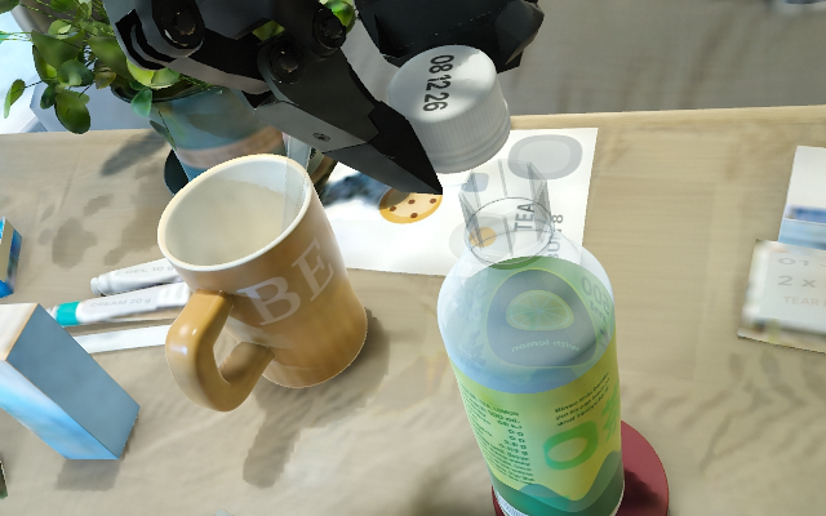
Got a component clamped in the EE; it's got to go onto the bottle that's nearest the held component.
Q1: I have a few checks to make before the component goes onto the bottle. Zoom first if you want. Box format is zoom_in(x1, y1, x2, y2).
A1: zoom_in(370, 0, 650, 280)
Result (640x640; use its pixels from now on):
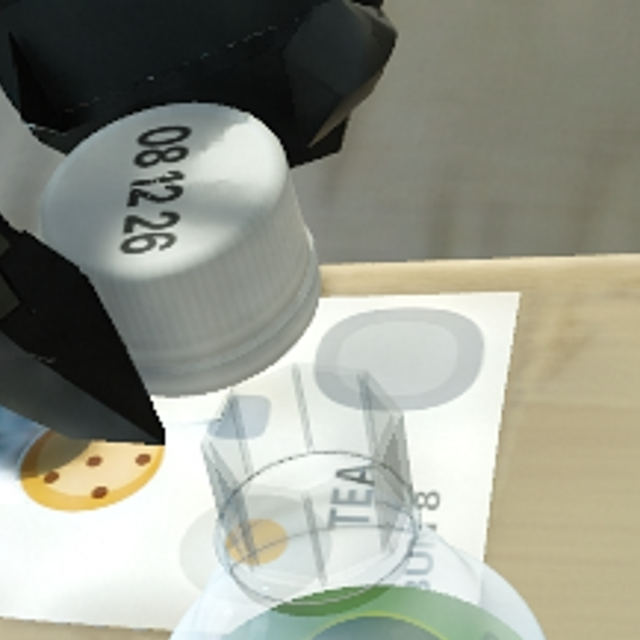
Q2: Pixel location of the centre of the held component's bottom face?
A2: (198, 307)
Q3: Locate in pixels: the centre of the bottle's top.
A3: (299, 427)
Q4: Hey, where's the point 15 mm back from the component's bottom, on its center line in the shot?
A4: (169, 219)
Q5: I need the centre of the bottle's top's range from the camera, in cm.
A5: 21.1 cm
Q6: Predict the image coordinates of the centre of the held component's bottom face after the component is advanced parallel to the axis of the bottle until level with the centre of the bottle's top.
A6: (222, 410)
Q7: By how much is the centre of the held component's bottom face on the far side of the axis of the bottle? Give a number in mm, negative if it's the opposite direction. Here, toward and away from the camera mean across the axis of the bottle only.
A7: 6.9
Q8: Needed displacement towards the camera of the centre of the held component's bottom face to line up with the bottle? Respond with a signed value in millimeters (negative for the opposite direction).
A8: 6.9
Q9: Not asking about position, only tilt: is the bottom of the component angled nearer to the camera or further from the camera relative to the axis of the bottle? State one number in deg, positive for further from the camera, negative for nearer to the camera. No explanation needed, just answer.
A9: 6
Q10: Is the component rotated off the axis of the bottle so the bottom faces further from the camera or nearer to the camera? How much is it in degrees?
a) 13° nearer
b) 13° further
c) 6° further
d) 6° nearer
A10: c
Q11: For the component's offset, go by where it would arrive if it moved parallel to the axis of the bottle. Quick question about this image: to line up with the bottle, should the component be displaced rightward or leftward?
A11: It should be displaced rightward.
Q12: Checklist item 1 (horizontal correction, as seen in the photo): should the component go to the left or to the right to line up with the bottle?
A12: Right
